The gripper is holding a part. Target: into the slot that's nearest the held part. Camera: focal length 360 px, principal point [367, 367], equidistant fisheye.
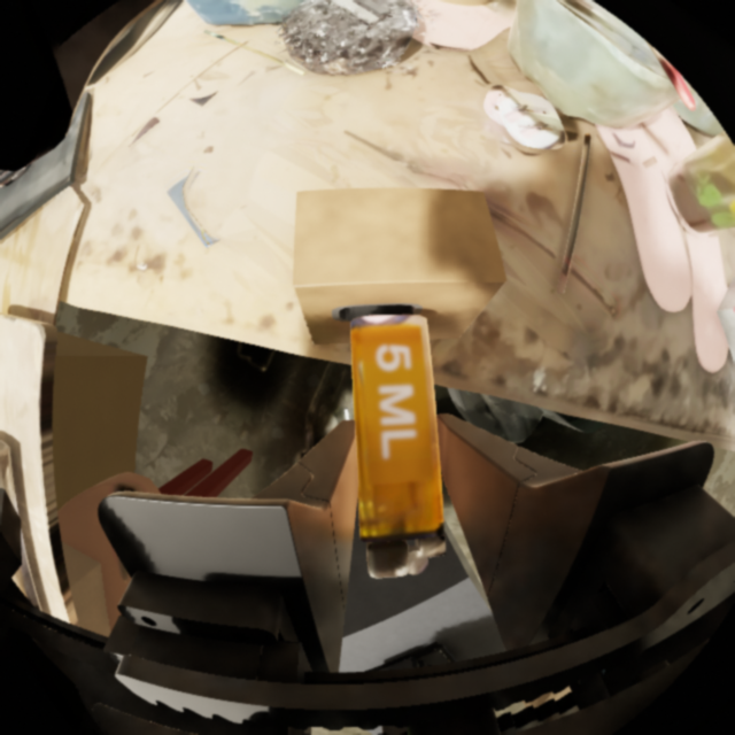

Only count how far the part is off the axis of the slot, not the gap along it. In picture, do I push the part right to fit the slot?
No
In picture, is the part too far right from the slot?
Yes
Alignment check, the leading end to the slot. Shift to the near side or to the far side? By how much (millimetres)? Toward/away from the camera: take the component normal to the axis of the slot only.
6 mm to the far side
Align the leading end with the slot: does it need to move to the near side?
No
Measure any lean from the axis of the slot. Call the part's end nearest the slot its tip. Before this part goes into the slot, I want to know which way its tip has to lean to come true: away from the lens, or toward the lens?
Toward the lens
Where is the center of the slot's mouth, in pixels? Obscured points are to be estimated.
[377, 312]
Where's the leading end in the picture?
[388, 320]
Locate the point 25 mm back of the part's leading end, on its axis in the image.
[393, 392]
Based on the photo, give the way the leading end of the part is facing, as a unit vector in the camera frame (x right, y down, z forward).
[-0.05, -0.96, 0.27]
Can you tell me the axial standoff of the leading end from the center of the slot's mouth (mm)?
6
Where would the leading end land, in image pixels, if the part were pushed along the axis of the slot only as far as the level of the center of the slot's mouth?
[387, 305]
